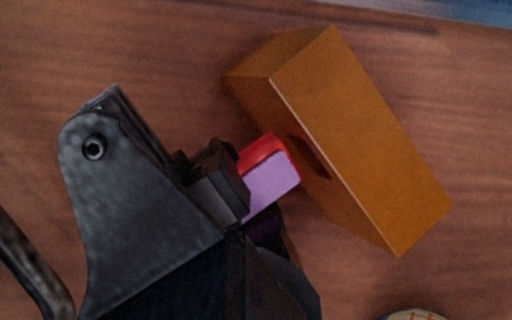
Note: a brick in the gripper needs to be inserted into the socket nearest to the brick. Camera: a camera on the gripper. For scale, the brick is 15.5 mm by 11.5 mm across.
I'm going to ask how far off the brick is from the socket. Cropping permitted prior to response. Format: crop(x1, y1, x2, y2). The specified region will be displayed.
crop(230, 90, 370, 230)
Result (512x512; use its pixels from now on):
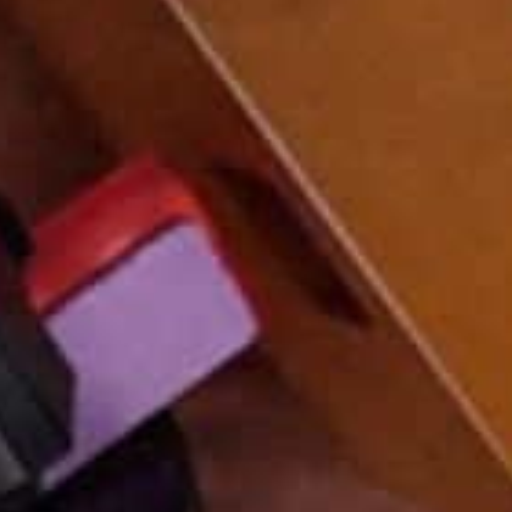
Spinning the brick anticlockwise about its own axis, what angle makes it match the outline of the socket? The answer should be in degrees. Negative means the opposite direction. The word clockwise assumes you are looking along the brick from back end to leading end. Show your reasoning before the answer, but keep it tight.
Across its leading end, its midline runs from [171, 172] to [252, 306]
Matched to the socket, that would run from [163, 166] to [260, 313]
So it's rolled about 14° clockwise
So: +14
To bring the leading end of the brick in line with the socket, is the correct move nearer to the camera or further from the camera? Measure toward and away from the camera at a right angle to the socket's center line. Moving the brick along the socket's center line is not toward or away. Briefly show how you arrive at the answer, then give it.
Leading end at [212, 241], socket at [292, 245]
Gap along the axis ≈ 3.6 mm
Pushed straight in, it lands at [244, 213]
Its miss has a component of 14.4 px further from the camera
Scale that way ≈ 2.77 px/mm
Offset = 14.4 / 2.77 = 5.2 mm
So: nearer
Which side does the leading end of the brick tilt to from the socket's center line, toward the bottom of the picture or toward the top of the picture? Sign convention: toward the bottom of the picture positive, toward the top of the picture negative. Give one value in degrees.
+5
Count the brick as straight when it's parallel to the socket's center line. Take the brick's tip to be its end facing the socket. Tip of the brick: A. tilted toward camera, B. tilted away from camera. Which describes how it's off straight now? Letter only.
A
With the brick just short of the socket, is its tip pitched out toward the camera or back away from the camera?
Out toward the camera
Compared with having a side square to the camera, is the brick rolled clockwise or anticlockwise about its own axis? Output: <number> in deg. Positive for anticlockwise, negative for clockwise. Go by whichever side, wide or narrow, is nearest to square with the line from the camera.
-33
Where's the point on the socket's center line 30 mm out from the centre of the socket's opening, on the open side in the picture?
[14, 489]
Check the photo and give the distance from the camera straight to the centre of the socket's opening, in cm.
18.0 cm
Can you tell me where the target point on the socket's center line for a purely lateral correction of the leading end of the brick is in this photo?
[259, 274]
